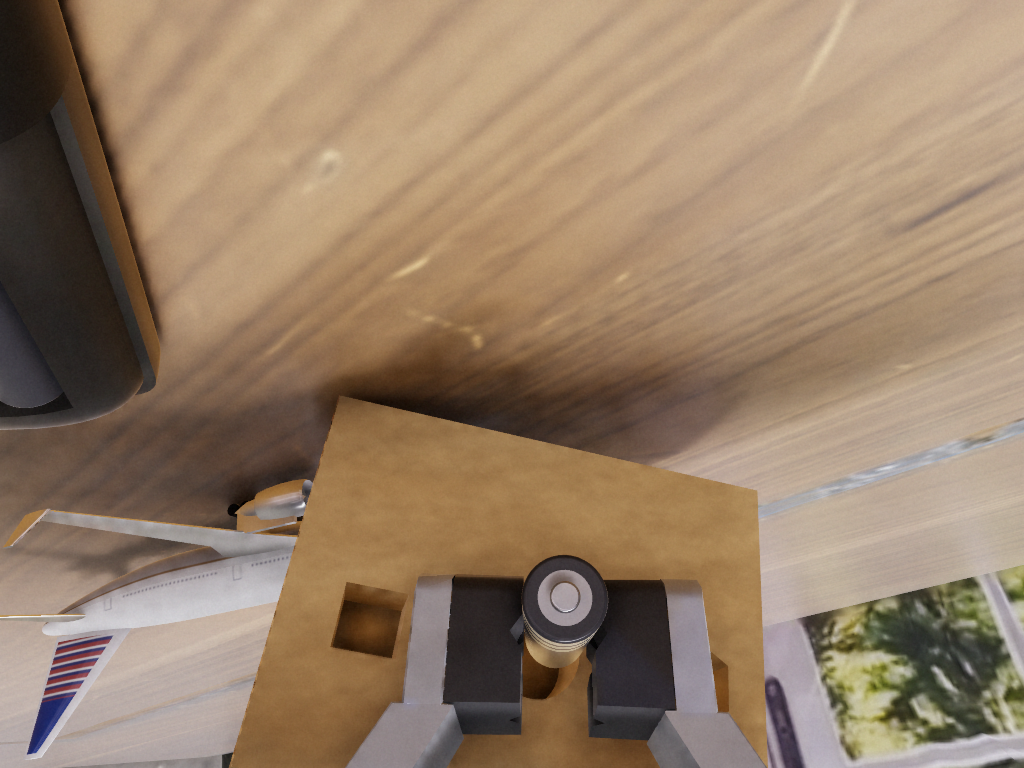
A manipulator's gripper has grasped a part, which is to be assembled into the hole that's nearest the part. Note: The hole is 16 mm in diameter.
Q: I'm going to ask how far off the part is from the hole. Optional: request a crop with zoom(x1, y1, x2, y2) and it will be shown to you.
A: zoom(480, 470, 770, 760)
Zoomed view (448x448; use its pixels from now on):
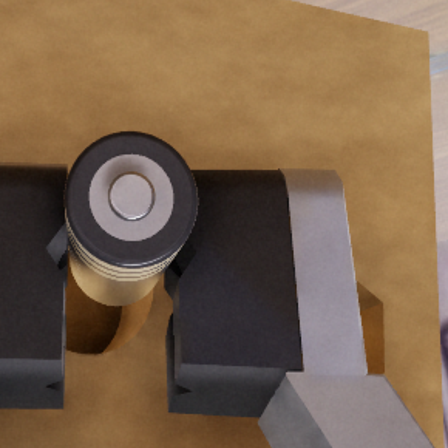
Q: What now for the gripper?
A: Swing the part's back end 14 degrees right and 5 degrees up in the image, pivoting on its leading end. Then push it straight in.
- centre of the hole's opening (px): [87, 280]
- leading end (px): [115, 257]
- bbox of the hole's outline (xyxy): [20, 211, 153, 354]
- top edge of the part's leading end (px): [114, 209]
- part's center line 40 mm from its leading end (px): [129, 203]
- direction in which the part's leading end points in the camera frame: [0.03, 0.41, 0.91]
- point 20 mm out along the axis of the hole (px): [136, 245]
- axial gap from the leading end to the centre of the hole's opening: 10 mm
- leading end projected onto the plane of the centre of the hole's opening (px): [92, 274]
